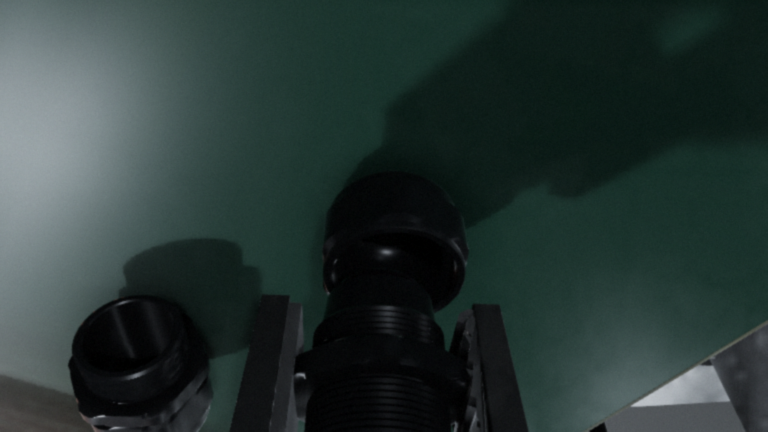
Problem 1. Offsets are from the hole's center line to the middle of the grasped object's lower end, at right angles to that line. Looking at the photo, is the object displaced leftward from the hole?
Yes
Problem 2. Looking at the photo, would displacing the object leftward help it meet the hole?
No
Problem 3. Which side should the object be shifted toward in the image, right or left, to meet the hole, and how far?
Right, 4.1 mm
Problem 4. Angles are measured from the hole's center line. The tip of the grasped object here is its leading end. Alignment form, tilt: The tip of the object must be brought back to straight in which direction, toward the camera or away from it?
The tip must be brought back 7° away from the camera.
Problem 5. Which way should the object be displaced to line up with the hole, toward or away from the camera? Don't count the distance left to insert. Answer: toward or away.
toward
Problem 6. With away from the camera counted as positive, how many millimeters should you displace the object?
-1.5 mm
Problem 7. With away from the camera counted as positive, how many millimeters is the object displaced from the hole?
1.5 mm
